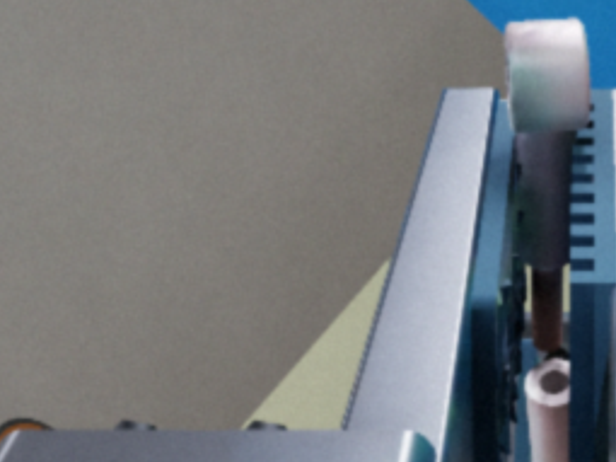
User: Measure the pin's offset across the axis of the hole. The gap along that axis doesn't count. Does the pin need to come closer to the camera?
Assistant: No.
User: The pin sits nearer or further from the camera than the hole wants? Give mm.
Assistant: Nearer, 2 mm.
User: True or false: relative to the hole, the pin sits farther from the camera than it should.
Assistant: False
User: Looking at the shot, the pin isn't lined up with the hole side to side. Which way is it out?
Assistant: Left
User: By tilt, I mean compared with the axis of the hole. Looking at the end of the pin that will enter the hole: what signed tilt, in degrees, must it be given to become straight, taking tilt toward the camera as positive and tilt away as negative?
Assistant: -1.9°
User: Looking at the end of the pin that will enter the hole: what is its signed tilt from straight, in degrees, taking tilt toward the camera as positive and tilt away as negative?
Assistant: 1.9°
